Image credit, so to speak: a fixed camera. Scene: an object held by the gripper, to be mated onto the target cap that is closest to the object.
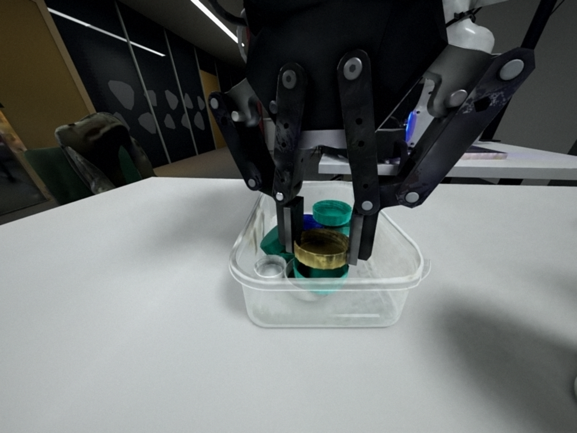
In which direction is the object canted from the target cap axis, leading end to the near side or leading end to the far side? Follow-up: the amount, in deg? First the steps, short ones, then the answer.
Leading end at [321, 253]
10 mm back along its center line: [322, 241]
If it were straight, that would be at [321, 242]
The difference has a component of 1.0 px to the far side
At about 0.83 px/mm, that's 1.0 / 0.83 = 1.2 mm
Its tail end leans asin(1.2 / 10) = 7° that way, so its leading end points to the near side
=> 7° to the near side
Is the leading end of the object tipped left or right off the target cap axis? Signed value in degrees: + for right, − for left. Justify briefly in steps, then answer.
Leading end at [321, 253]
10 mm back along its center line: [322, 241]
If it were straight, that would be at [321, 242]
The difference has a component of 0.2 px right
At about 1.44 px/mm, that's 0.2 / 1.44 = 0.1 mm
Its tail end leans asin(0.1 / 10) = 1° that way, so its leading end points left
=> -1
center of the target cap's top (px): [320, 262]
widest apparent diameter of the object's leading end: 56 px
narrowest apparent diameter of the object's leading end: 29 px
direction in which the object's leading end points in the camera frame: [0.01, 0.94, 0.35]
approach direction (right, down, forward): [0.05, 0.88, 0.46]
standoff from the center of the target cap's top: 8.3 mm
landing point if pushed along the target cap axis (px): [320, 262]
